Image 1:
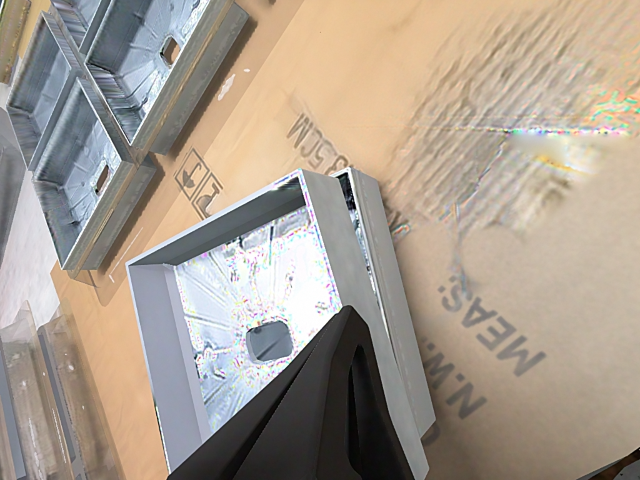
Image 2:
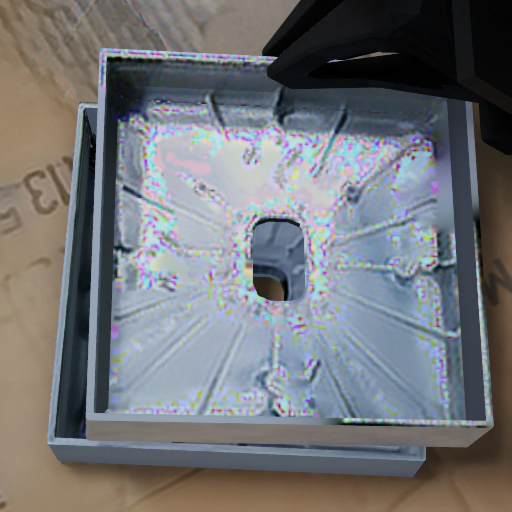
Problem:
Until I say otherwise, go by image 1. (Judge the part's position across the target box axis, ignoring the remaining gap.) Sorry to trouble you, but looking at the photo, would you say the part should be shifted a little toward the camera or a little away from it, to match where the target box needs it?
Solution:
away
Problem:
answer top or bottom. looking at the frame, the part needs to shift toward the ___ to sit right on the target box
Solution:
top
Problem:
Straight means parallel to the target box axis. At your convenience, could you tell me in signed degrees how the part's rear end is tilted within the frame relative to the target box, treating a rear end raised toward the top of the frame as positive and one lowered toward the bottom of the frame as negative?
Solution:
-5°
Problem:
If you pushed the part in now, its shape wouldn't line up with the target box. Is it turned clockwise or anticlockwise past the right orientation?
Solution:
It's turned anticlockwise past it.
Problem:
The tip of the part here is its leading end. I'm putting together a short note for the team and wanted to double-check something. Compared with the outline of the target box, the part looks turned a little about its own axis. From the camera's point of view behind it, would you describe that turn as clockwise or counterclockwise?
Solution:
Counterclockwise
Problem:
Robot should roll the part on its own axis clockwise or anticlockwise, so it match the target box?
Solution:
clockwise
